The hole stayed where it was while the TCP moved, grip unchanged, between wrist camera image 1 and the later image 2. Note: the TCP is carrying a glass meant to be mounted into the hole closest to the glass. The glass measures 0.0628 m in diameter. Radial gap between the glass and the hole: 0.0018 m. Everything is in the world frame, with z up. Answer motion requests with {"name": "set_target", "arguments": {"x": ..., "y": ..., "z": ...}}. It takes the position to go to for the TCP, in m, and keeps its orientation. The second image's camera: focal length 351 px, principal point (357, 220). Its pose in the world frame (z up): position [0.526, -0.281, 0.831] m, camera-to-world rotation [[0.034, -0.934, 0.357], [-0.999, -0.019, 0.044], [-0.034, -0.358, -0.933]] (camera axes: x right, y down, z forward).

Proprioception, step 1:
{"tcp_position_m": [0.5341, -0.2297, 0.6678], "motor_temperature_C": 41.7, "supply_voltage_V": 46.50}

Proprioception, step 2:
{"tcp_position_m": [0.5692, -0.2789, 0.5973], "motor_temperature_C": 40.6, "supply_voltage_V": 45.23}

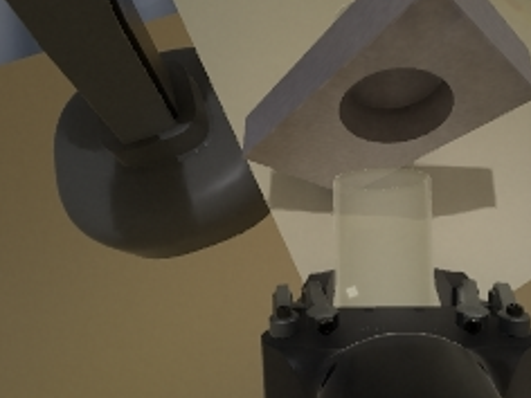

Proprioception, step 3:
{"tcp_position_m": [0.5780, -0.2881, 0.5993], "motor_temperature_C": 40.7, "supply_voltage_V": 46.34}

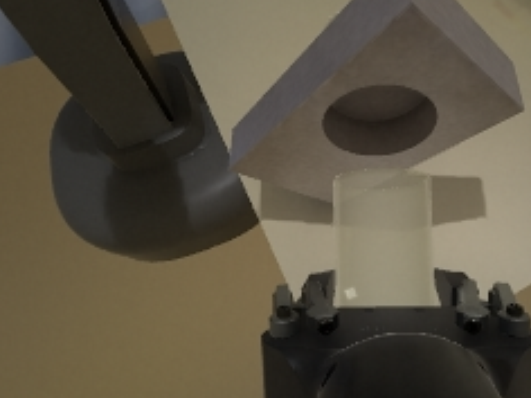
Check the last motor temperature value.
40.7 C
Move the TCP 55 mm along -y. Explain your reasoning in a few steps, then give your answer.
Now at [0.5780, -0.2881, 0.5993]
Move by [0.0000, -0.0550, 0.0000]
x: 0.5780 + 0.0000 = 0.5780
y: -0.2881 - 0.0550 = -0.3431
z: 0.5993 + 0.0000 = 0.5993
Answer: {"name": "set_target", "arguments": {"x": 0.5780, "y": -0.3431, "z": 0.5993}}
